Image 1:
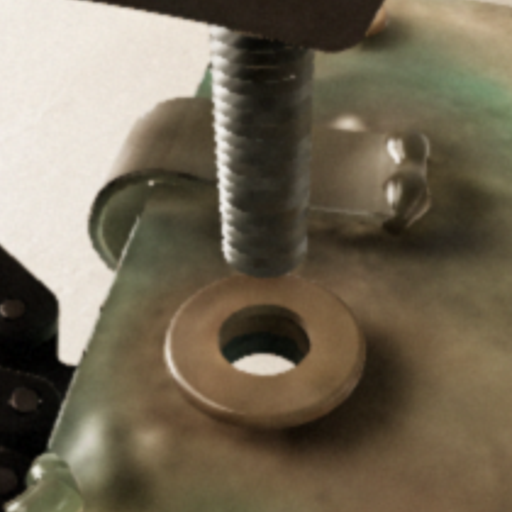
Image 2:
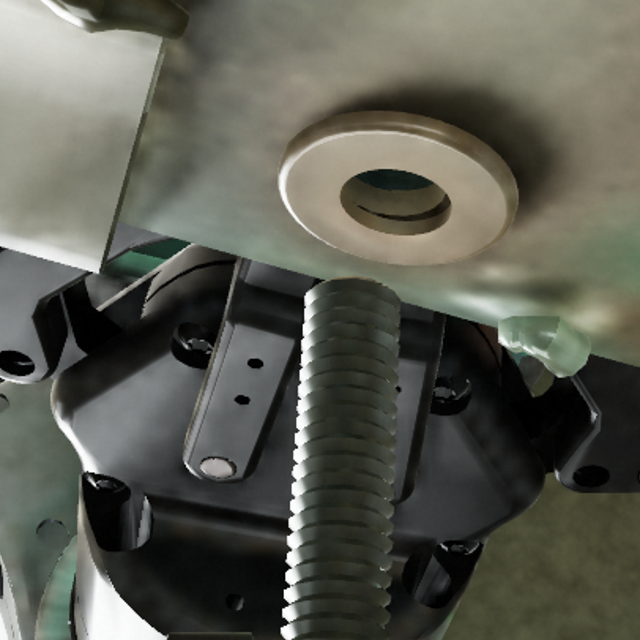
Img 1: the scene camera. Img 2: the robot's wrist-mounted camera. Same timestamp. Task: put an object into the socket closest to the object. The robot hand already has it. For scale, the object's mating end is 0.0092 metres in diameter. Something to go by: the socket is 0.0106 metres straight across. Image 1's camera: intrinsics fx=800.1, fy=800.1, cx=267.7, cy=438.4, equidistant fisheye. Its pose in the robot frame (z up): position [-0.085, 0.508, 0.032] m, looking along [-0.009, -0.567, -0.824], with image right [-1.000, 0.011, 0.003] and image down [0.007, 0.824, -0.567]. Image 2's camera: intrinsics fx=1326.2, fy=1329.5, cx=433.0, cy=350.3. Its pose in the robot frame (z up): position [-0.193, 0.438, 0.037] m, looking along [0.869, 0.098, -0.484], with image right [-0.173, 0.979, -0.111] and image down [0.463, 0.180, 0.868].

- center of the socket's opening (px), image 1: (264, 338)
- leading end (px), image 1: (265, 251)
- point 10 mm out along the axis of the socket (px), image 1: (264, 277)
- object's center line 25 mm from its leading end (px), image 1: (262, 62)
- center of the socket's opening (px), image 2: (395, 202)
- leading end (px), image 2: (353, 295)
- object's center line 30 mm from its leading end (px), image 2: (337, 606)
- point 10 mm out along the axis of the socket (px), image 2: (382, 288)
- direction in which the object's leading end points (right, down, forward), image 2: [0.02, -0.89, 0.46]
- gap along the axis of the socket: 1.14 cm
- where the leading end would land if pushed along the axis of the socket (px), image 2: (369, 197)
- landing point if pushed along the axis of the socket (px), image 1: (265, 322)

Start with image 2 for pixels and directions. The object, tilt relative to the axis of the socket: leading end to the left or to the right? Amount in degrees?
left, 6°

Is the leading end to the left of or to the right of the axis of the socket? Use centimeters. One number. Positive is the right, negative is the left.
-0.26

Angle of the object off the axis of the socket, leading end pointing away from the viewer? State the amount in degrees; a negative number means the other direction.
-1

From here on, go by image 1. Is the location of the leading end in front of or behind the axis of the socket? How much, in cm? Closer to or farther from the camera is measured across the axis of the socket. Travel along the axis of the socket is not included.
behind, 0.26 cm

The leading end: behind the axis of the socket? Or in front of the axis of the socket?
behind
